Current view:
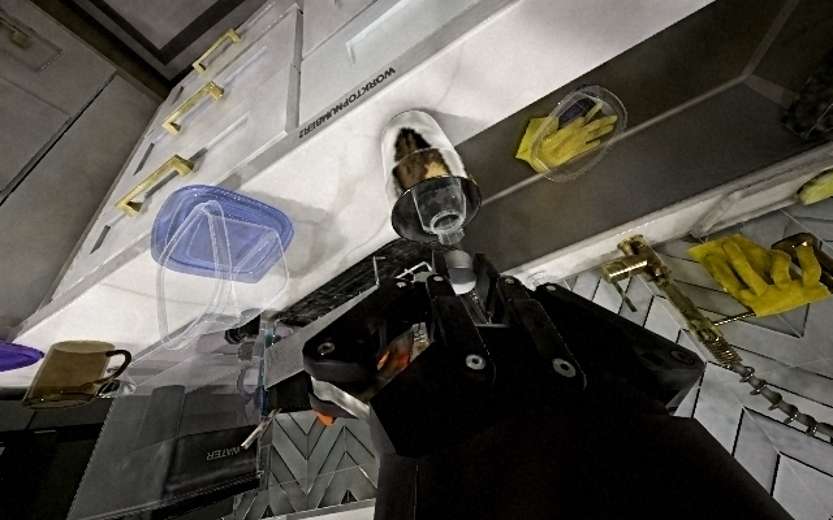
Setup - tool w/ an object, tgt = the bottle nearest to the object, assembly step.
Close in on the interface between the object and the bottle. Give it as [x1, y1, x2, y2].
[370, 200, 510, 340]
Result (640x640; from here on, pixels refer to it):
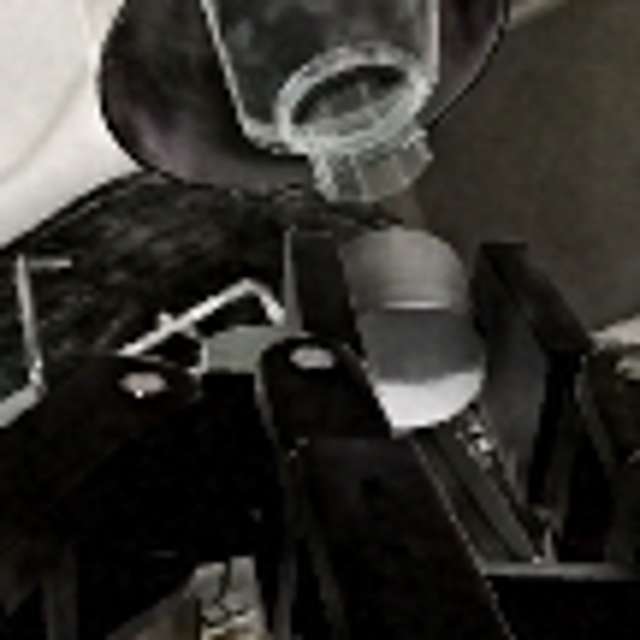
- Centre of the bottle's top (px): (375, 169)
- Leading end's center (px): (389, 289)
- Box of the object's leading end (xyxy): [313, 226, 465, 347]
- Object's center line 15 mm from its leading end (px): (403, 353)
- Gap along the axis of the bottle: 16 mm
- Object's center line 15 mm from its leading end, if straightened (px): (420, 375)
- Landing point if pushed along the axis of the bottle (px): (359, 206)
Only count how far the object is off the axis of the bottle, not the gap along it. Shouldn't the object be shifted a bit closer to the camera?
Yes
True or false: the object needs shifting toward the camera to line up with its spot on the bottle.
True
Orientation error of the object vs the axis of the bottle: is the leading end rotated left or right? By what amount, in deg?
Right, 5°
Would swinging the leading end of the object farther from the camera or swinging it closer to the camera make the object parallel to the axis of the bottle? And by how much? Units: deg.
Closer, 24°
